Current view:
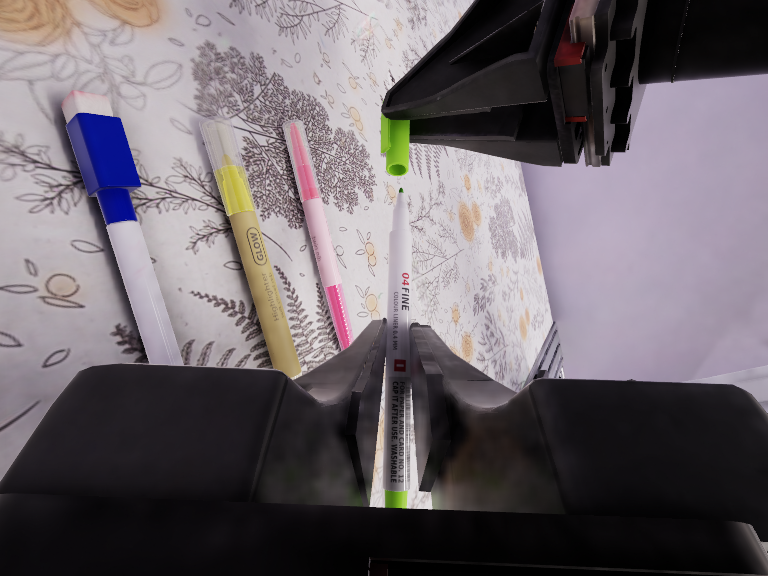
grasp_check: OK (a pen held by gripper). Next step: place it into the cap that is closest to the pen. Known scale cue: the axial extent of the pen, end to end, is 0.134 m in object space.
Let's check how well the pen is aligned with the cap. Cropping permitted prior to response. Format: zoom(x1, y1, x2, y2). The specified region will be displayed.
zoom(340, 110, 470, 240)
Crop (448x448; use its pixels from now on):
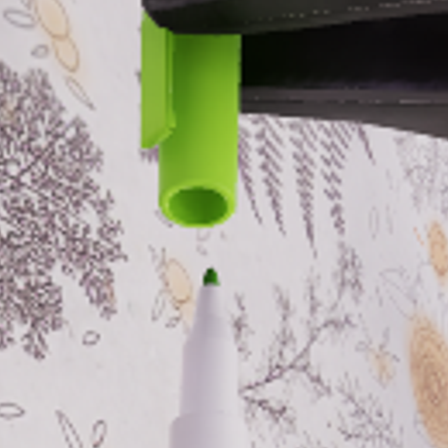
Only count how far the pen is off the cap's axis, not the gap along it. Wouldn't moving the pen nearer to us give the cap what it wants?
No
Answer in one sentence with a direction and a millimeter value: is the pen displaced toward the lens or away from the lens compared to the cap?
It is displaced 3.7 mm toward the lens.
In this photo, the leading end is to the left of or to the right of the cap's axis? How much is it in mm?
right, 2.1 mm
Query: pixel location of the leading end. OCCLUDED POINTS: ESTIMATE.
(211,267)
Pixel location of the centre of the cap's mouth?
(197,205)
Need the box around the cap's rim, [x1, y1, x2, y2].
[167, 187, 227, 223]
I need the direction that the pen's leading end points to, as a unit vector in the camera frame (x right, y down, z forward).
[0.03, -0.96, 0.28]
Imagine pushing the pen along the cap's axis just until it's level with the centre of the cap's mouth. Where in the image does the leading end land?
(212,189)
